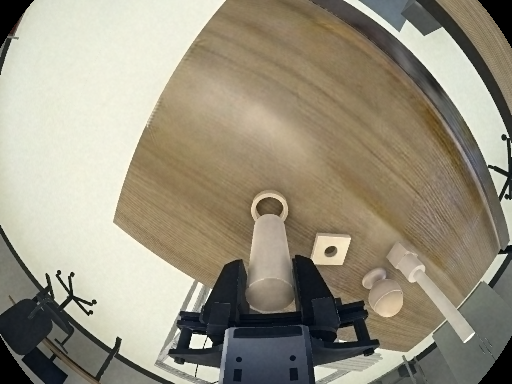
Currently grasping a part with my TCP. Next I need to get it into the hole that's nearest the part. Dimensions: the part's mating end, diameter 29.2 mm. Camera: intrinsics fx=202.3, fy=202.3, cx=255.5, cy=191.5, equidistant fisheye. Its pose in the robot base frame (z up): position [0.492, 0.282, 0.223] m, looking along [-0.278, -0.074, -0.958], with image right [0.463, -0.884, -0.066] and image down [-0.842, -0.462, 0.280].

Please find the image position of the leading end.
(269, 227)

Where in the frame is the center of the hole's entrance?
(269, 211)

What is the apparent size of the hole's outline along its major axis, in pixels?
30 px

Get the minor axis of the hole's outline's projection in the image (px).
27 px

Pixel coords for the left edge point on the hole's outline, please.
(254, 211)

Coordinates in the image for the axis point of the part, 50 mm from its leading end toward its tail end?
(270, 257)

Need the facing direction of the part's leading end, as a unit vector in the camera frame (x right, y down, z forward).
[0.05, -0.28, 0.96]

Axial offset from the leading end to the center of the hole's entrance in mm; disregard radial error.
Hard to tell from this far: probably 20 to 43 mm. A closer look would help.

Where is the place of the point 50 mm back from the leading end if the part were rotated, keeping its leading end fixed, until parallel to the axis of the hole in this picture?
(269, 257)

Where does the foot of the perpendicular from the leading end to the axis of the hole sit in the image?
(269, 224)

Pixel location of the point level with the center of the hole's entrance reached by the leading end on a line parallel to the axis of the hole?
(269, 214)

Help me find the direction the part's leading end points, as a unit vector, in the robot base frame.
[0.00, 0.02, -1.00]

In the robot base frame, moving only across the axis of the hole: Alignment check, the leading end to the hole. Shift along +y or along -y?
+y

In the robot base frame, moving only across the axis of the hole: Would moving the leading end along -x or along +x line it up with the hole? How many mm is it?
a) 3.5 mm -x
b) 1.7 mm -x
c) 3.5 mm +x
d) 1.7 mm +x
c

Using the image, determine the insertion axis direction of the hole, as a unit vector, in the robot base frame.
[0.00, 0.00, -1.00]

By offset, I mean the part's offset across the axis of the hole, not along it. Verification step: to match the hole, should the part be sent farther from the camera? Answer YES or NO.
NO
